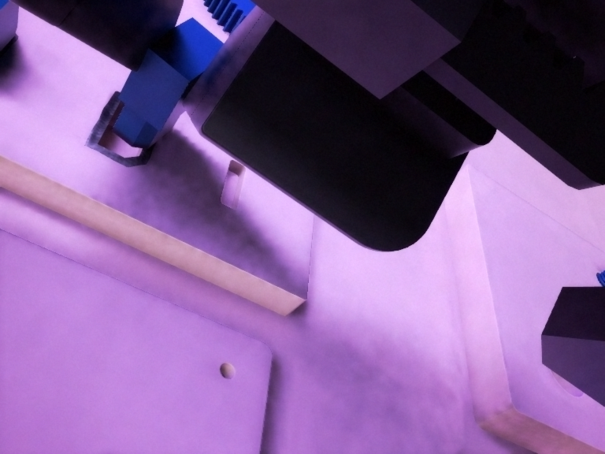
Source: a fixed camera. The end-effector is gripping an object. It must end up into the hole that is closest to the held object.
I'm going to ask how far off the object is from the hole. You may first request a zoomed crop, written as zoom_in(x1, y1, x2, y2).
zoom_in(10, 40, 210, 240)
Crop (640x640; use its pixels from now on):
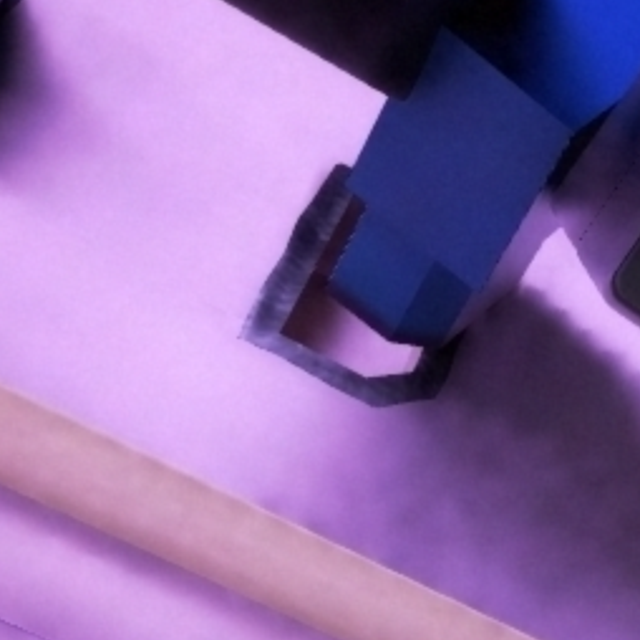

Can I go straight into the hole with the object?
No. Roll the object 17 deg anticlockwise, as seen from its rear end. Shift the object 3.1 mm to the left and 1.3 mm nearer to the camera. Then push it straight in.

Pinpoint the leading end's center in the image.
(435,278)

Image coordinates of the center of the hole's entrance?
(378,289)

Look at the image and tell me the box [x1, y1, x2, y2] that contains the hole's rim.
[282, 193, 456, 375]

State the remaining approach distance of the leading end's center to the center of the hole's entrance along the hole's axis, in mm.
2.6 mm

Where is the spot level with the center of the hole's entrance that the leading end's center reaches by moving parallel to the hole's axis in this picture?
(421,301)
